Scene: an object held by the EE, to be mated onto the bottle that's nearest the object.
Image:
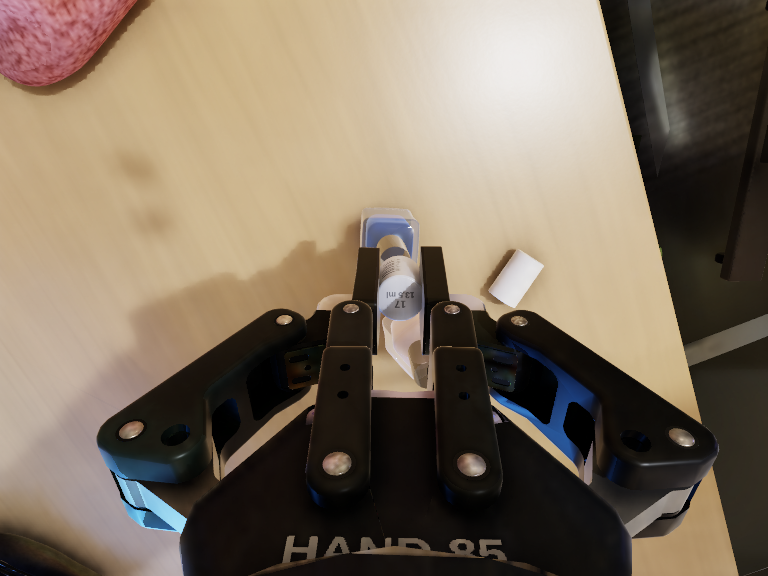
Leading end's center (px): [399, 276]
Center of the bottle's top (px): [395, 262]
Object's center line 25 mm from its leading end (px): [400, 296]
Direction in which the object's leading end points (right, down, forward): [0.02, -0.29, 0.96]
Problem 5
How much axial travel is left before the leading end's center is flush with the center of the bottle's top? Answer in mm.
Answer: Unclear from nearly end-on: probably 0 to 19 mm. A look from the side would help.
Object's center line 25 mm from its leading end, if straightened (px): [405, 296]
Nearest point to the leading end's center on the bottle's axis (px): [397, 269]
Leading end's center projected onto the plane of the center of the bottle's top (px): [396, 269]
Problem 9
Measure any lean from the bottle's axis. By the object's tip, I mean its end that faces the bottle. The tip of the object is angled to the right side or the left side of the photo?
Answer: It is angled to the right side.
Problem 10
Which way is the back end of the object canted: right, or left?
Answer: It's canted left.
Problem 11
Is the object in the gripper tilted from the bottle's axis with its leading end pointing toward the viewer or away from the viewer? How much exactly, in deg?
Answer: Away, 1°
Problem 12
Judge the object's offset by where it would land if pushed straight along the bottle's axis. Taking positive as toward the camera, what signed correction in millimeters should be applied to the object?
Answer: +3.2 mm
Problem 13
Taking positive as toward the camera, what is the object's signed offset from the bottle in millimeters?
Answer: -3.2 mm
